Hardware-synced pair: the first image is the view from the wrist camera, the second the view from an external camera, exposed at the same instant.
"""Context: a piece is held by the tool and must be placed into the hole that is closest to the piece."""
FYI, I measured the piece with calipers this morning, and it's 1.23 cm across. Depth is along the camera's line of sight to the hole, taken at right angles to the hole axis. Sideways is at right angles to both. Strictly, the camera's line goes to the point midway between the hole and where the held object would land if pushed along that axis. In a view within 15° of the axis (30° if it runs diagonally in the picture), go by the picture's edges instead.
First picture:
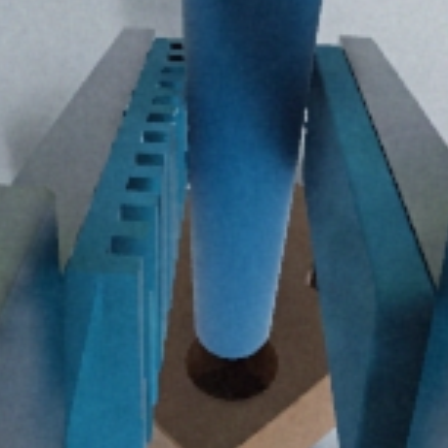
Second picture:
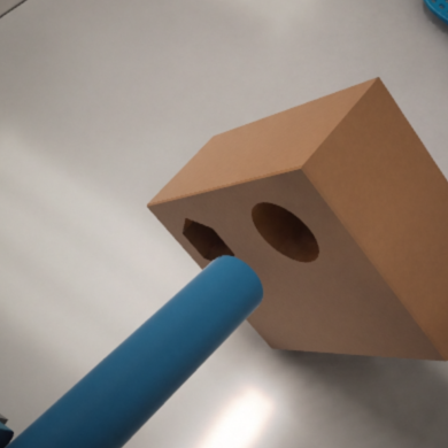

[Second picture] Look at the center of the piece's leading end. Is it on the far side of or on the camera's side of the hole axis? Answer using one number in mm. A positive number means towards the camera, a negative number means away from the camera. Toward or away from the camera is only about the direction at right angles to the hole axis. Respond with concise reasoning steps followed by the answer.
The second picture: leading end at (237, 281), hole at (284, 233)
The first picture: leading end at (232, 324), hole at (231, 361)
Let g be the gap along the axis, d the offset away from the second picture's camera, and s the offset to the right in the second picture
s ≈ -1.1 mm
In the second picture it looks 12.9 mm out along the axis: 0.88 g + 0.48 d = 12.9
In the first picture it looks 6.2 mm out along the axis: 0.57 g + 0.78 d + 0.28 s = 6.2
Solving: g = 16.8 mm, d = -3.9 mm
So: 3.9
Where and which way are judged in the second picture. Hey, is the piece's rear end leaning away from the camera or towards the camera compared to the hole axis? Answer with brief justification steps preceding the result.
If it were straight, the piece would be seen about 67° from end-on
It's seen about 52° from end-on
Its rear end leans 67 - 52 = 15° towards the camera, so its leading end points away from the camera
So: towards
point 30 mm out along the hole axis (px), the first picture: (239, 253)
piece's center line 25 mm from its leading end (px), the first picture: (236, 257)
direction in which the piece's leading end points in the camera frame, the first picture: [-0.02, 0.59, 0.81]
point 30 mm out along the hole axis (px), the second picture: (196, 340)
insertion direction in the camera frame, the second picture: [0.55, -0.70, 0.45]
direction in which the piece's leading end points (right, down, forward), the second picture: [0.52, -0.54, 0.66]
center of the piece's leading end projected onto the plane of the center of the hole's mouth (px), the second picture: (286, 222)
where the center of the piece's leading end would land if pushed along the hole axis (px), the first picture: (228, 380)
